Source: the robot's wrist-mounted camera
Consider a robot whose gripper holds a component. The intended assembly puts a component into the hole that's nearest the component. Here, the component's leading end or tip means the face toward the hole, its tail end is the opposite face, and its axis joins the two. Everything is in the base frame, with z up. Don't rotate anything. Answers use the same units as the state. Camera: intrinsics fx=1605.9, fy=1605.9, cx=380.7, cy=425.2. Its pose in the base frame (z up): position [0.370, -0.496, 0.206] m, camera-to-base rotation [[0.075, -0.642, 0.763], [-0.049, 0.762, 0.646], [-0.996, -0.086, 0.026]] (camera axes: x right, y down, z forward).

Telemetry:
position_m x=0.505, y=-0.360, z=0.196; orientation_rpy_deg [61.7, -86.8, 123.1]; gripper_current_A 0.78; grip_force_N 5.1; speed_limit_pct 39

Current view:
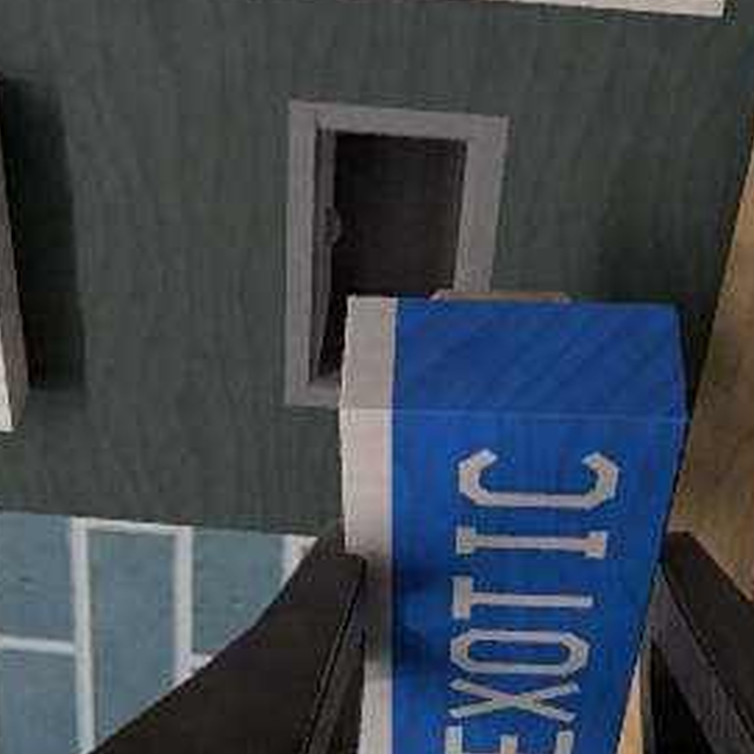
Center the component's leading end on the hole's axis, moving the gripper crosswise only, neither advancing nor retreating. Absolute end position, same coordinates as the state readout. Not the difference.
x=0.505, y=-0.364, z=0.211
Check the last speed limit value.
39%
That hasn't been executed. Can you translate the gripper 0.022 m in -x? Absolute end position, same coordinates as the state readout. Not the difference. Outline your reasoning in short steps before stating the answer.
Now at x=0.505, y=-0.360, z=0.196
Move by x=-0.022, y=0.000, z=0.000
x: 0.505 - 0.022 = 0.483
y: -0.360 + 0.000 = -0.360
z: 0.196 + 0.000 = 0.196
Final answer: x=0.483, y=-0.360, z=0.196
